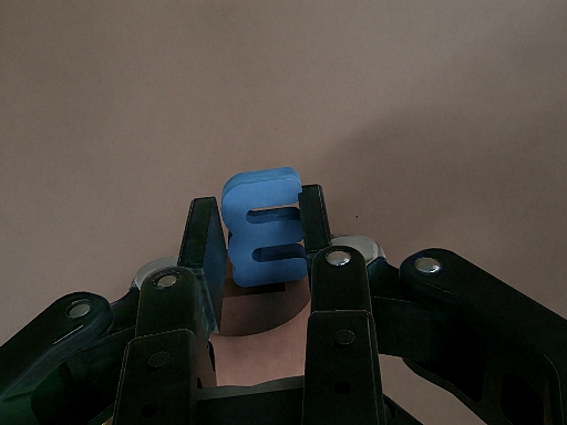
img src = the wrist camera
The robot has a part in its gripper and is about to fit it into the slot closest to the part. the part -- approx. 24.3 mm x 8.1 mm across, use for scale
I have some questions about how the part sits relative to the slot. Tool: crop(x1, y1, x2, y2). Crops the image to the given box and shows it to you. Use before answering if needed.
crop(160, 150, 380, 370)
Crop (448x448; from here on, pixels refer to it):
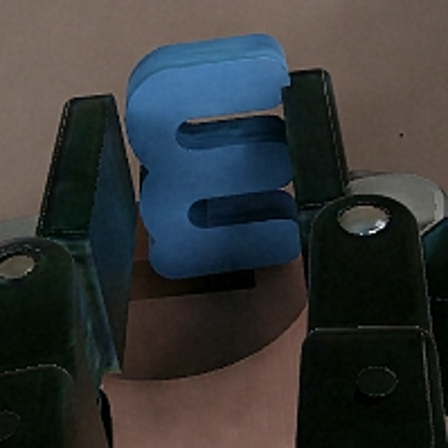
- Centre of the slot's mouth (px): x=172, y=276
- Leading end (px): x=227, y=258
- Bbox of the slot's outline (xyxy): [87, 249, 255, 305]
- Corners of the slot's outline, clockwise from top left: x=92, y=265, x=252, y=249, x=255, y=288, x=87, y=305
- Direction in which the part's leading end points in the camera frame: [0.09, 0.86, 0.51]
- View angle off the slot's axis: 52 degrees
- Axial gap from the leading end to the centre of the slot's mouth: 0.7 mm
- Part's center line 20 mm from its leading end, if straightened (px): x=214, y=151
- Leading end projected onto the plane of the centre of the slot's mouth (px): x=228, y=261
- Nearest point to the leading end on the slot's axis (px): x=171, y=272
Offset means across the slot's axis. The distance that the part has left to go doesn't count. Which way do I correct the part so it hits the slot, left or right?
left
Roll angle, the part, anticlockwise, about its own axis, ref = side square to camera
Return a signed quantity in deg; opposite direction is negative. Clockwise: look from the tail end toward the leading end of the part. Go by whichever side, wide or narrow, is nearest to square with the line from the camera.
-1
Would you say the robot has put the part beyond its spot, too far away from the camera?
Yes
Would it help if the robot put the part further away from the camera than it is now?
No
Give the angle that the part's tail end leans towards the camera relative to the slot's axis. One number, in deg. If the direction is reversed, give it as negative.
0
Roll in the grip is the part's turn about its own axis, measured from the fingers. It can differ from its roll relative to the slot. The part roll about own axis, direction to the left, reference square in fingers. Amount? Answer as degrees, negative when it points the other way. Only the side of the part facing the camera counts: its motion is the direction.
-1
